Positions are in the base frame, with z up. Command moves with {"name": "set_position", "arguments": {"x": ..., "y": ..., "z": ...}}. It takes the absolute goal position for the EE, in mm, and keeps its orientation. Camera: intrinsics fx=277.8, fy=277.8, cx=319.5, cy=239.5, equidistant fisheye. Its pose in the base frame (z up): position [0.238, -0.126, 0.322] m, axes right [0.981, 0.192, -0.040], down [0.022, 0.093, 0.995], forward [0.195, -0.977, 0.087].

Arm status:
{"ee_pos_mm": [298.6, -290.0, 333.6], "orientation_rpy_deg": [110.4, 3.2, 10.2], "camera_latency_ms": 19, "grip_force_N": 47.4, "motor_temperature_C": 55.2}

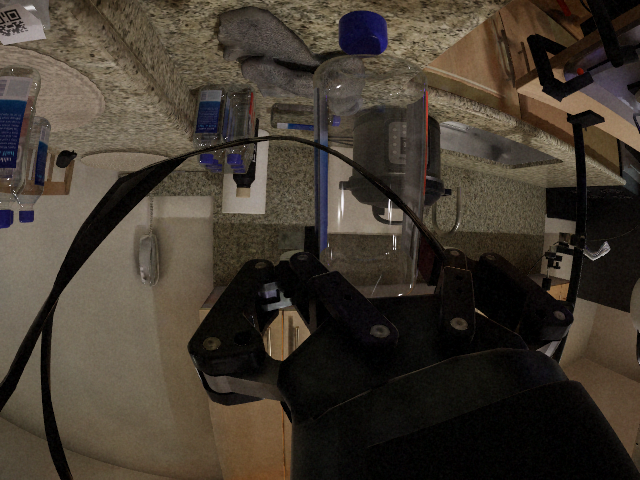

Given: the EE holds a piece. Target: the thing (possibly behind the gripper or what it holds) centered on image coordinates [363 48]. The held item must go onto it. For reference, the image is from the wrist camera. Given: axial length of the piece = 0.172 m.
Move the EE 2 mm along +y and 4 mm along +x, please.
{"name": "set_position", "arguments": {"x": 302.6, "y": -288.0, "z": 333.6}}
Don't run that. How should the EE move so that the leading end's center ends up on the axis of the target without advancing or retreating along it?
{"name": "set_position", "arguments": {"x": 298.2, "y": -297.9, "z": 333.6}}
